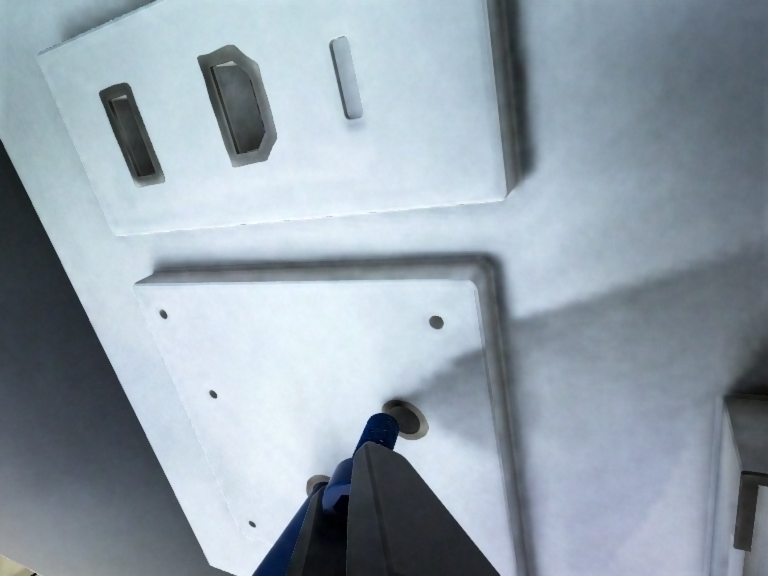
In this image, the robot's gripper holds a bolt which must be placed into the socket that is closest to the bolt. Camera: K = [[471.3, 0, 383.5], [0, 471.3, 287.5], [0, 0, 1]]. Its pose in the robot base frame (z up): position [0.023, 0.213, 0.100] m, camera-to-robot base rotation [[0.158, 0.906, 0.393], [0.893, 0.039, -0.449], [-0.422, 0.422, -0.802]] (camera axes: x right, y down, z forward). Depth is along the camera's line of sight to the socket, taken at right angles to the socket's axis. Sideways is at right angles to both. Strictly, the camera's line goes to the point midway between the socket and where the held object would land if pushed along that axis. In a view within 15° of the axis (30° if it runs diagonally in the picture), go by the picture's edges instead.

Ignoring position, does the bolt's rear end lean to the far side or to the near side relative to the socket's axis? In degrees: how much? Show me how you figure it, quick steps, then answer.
Leading end at (383, 426)
10 mm back along its center line: (374, 450)
If it were straight, that would be at (365, 454)
The difference has a component of 6.5 px to the near side
At about 2.72 px/mm, that's 6.5 / 2.72 = 2.4 mm
Its rear end leans asin(2.4 / 10) = 14° that way, so its leading end points to the far side
Final answer: near side, 14 degrees
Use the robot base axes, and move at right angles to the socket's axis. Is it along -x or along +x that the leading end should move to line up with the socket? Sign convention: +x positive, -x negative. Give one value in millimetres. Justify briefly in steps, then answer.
Move right ≈ 3.7 mm, along [0.54, 0.84, 0.00]
Move to the far side ≈ -1.6 mm, along [0.84, -0.54, 0.00]
x: 3.7 × 0.54 + -1.6 × 0.84 = 0.7 mm
Final answer: 0.7
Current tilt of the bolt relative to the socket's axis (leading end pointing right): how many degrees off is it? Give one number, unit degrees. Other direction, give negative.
-8
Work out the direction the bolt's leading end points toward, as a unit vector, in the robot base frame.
[0.13, -0.24, -0.96]
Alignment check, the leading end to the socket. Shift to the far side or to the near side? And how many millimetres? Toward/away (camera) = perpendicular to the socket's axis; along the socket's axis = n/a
near side, 1.6 mm
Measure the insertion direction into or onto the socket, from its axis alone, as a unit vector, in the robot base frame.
[0.00, 0.00, -1.00]
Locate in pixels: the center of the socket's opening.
(404, 420)
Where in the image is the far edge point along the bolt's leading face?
(376, 438)
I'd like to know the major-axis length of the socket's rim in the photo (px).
35 px
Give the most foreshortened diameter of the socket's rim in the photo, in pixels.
24 px
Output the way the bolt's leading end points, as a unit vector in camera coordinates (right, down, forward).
[0.21, -0.30, 0.93]
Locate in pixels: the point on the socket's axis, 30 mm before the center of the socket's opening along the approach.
(347, 515)
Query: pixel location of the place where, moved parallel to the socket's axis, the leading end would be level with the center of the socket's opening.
(390, 415)
